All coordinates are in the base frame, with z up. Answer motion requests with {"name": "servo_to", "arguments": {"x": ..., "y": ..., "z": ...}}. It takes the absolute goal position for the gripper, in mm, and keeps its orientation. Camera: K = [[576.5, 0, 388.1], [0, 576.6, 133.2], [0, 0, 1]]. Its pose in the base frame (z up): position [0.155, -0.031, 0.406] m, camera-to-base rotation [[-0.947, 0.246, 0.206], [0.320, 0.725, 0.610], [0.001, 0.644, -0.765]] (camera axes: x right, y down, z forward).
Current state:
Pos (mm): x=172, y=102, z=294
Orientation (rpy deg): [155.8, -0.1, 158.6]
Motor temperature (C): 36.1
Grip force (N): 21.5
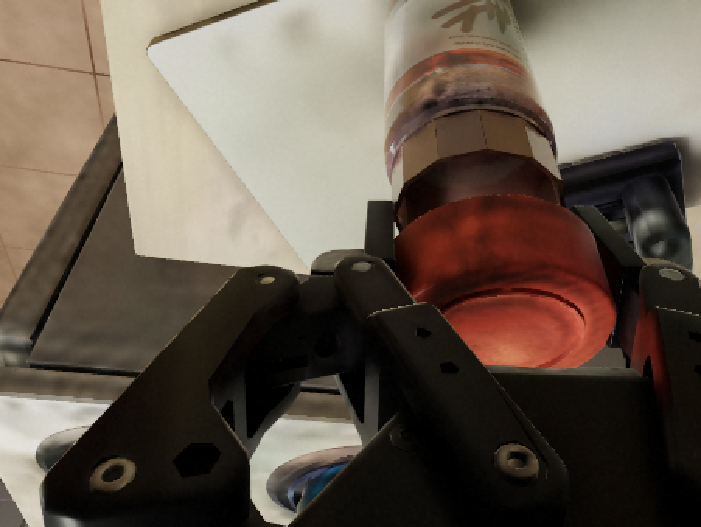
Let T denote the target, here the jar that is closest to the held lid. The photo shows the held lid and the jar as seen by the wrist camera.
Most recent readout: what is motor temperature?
36.1 C
